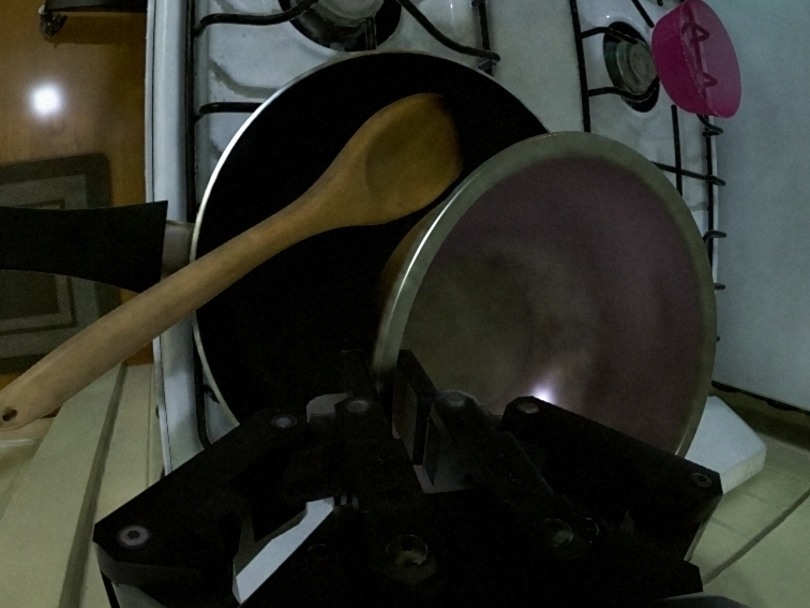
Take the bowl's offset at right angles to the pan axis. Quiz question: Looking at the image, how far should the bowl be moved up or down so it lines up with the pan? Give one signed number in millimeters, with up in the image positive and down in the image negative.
+24.1 mm
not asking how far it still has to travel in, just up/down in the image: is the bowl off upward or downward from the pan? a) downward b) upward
a
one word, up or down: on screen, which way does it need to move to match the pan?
up
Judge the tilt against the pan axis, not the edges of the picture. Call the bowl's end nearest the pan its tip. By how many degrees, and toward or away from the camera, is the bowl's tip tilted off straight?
3.1 degrees, away from the camera.
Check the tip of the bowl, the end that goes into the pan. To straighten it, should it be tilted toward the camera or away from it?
Toward the camera
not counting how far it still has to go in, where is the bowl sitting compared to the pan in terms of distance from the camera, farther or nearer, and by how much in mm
farther, 9.7 mm
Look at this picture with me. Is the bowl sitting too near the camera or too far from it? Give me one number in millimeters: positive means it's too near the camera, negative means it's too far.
-9.7 mm
